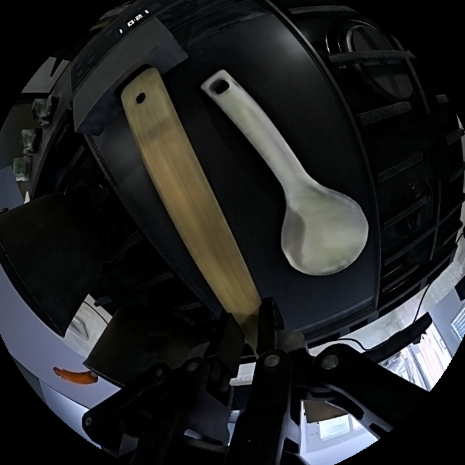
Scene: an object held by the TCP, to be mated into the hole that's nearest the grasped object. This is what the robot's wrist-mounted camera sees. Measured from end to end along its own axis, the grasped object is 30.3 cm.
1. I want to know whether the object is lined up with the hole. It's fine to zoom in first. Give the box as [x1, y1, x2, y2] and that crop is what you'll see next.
[50, 20, 270, 240]
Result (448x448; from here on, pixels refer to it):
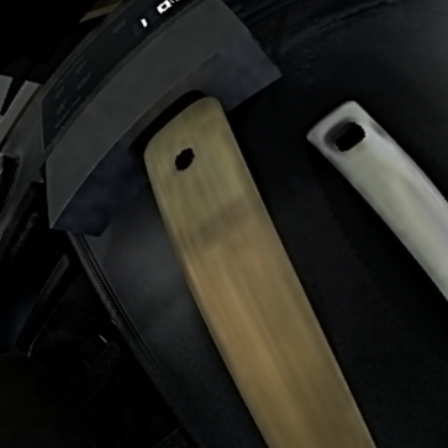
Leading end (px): (177, 123)
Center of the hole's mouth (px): (163, 124)
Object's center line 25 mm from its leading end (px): (199, 180)
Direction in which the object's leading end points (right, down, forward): [-0.43, -0.89, -0.18]
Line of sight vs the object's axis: 42.3 degrees
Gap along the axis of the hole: 2 mm
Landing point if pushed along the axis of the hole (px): (175, 119)
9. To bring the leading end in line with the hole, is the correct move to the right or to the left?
Left
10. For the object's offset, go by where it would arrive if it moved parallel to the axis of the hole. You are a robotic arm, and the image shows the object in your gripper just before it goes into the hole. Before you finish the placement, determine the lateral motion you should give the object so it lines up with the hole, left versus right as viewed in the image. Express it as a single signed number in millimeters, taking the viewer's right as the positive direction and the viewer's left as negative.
-4 mm
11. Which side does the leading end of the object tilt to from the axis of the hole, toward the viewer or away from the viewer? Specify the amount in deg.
4.9 degrees toward
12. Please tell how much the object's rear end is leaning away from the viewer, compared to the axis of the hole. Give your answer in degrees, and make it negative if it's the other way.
4.9
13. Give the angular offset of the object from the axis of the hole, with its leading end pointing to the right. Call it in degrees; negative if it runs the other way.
-0.1
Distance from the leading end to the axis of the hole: 4 mm
